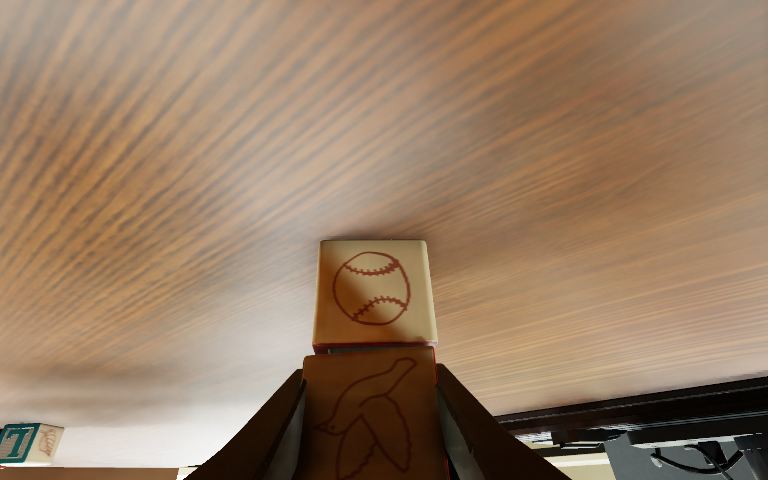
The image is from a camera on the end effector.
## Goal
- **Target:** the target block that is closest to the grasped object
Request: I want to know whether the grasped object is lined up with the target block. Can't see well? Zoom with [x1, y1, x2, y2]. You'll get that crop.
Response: [210, 200, 490, 480]
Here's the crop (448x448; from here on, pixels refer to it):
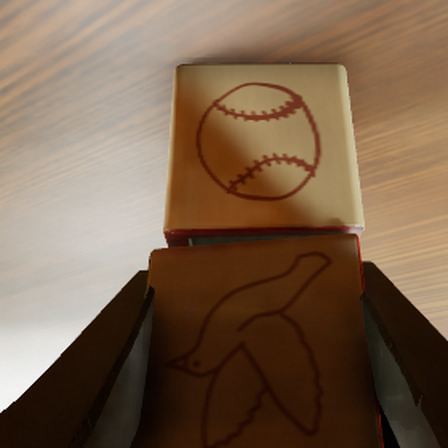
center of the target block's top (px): [262, 258]
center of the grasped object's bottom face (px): [266, 274]
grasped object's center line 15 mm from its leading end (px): [268, 375]
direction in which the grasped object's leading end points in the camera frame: [-0.03, -0.76, 0.65]
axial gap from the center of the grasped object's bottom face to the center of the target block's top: 2.6 mm
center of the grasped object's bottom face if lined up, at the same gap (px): [262, 274]
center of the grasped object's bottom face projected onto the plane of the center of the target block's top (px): [266, 258]
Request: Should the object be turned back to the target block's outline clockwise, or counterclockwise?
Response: clockwise
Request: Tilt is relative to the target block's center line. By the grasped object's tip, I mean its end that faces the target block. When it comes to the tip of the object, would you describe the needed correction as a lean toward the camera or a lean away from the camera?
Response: Toward
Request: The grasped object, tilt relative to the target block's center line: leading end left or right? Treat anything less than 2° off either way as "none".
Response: none
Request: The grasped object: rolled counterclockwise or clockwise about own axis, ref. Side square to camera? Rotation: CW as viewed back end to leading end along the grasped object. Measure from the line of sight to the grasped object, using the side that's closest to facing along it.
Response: counterclockwise
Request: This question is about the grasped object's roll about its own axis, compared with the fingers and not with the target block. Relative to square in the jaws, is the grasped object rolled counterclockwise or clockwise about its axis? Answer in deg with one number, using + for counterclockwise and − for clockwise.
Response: 8.3
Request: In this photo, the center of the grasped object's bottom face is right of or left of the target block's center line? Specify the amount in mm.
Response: 0.6 mm right
